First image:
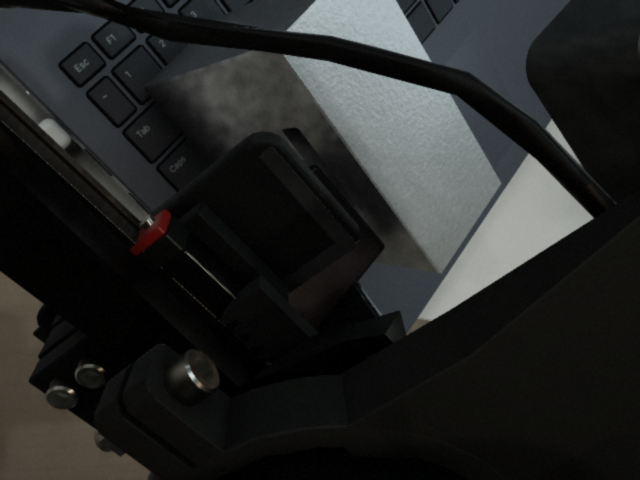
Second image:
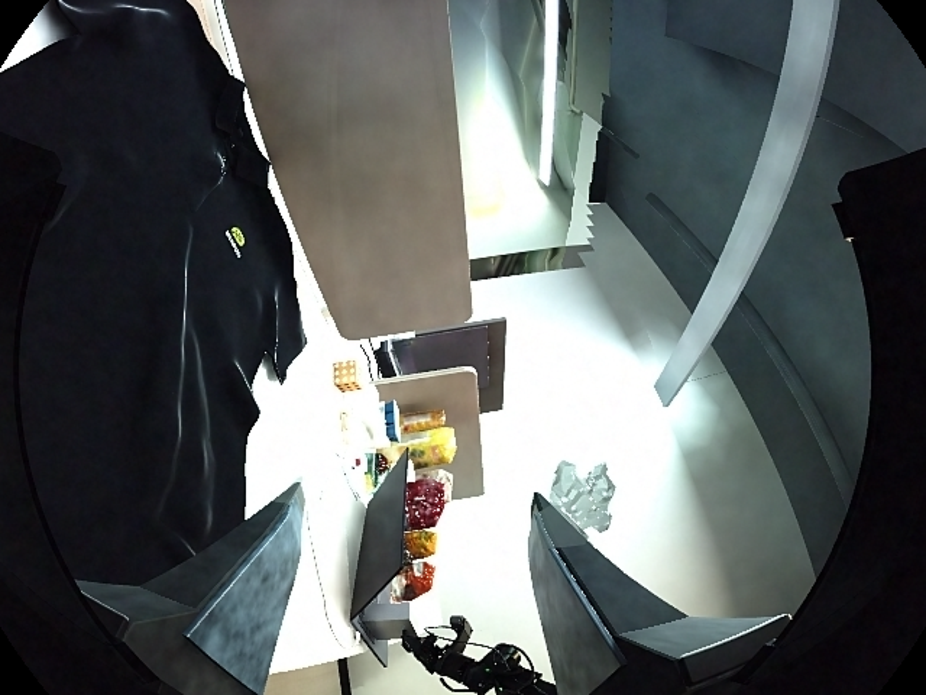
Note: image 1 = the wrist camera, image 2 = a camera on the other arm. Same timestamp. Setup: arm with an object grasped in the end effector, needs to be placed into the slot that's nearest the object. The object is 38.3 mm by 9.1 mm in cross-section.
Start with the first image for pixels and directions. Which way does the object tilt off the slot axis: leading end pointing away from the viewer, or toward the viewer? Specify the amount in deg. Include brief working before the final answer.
If it were straight, the object would be seen about 66° from end-on
It's seen about 69° from end-on
Its back end leans 69 - 66 = 3° away from the viewer, so its leading end points toward the viewer
Answer: 3 degrees toward

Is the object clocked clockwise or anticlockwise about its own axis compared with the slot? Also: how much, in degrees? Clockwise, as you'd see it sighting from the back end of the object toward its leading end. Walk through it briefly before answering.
Across its leading end, its midline runs from (309, 163) to (380, 245)
Matched to the slot, that would run from (313, 162) to (376, 245)
So it's rolled about 6° anticlockwise
Answer: 6 degrees anticlockwise

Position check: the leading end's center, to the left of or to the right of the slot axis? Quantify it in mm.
12.0 mm right

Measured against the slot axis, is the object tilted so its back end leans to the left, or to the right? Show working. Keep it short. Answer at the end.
Leading end at (346, 205)
10 mm back along its center line: (327, 228)
If it were straight, that would be at (328, 228)
The difference has a component of 1.1 px to the left
At about 3.14 px/mm, that's 1.1 / 3.14 = 0.4 mm
Its back end leans asin(0.4 / 10) = 2° that way, so its leading end points to the right
Answer: Left

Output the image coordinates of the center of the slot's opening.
(324, 174)

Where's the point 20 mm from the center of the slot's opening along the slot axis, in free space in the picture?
(287, 219)

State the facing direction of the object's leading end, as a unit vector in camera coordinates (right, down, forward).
[0.62, -0.73, 0.29]

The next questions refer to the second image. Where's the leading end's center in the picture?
(407, 633)

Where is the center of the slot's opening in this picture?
(404, 629)

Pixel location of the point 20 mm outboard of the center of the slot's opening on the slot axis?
(404, 637)

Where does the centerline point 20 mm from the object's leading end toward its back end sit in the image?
(407, 641)

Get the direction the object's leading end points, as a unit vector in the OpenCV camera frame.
[-0.03, -0.33, 0.95]

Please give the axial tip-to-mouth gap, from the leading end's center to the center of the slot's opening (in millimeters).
3.1

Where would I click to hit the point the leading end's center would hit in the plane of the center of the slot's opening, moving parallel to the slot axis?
(407, 631)

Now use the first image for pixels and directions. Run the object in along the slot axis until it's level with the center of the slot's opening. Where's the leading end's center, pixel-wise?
(351, 199)

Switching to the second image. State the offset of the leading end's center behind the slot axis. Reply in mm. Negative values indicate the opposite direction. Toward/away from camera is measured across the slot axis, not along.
9.9
